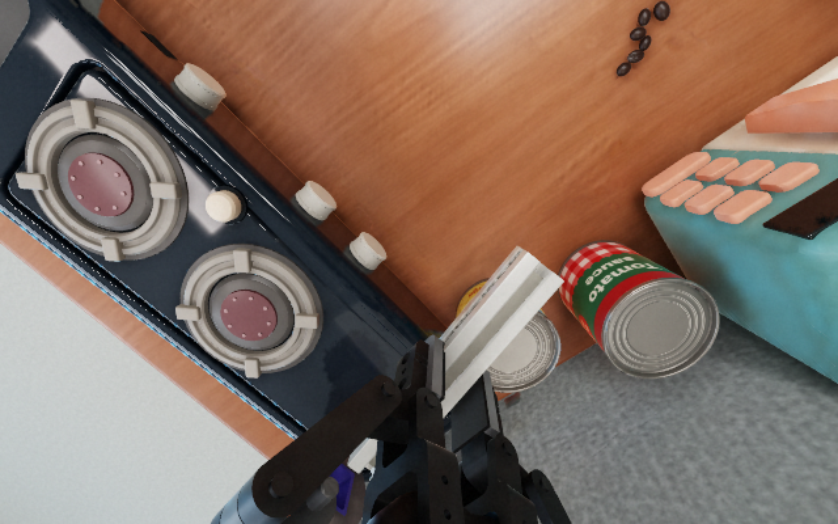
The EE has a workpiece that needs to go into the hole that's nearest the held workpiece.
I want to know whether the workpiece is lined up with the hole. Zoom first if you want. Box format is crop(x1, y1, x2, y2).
crop(270, 364, 430, 524)
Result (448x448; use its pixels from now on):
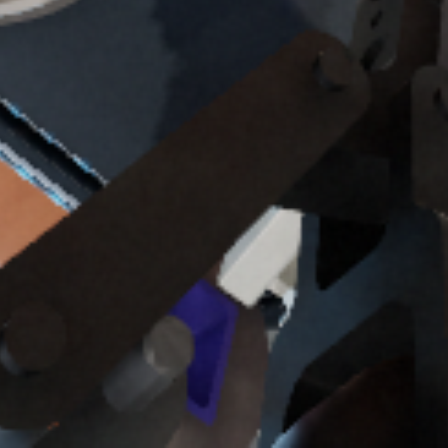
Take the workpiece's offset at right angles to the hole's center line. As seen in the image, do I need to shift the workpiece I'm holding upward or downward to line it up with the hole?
upward
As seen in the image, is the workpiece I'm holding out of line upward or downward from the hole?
downward
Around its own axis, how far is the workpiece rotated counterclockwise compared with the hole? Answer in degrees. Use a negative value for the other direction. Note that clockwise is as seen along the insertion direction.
-6
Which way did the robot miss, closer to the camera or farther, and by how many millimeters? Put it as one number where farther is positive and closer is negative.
-8.4 mm
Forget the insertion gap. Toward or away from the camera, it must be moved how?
Away from the camera
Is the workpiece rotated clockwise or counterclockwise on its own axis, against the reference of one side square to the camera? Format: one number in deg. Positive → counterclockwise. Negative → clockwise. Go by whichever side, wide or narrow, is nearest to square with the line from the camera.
19
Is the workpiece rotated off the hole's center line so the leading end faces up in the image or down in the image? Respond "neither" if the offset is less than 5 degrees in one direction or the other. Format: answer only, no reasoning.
Down
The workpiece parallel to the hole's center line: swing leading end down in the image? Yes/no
No
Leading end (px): (276,274)
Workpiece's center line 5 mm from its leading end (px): (292,255)
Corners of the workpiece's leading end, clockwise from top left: (242,204), (329,266), (313,352), (216,283)
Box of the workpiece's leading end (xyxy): [216, 204, 329, 352]
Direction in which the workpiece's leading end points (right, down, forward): [-0.61, 0.77, 0.17]
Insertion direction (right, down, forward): [-0.73, 0.64, 0.23]
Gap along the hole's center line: 32.1 mm
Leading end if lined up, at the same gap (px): (290,242)
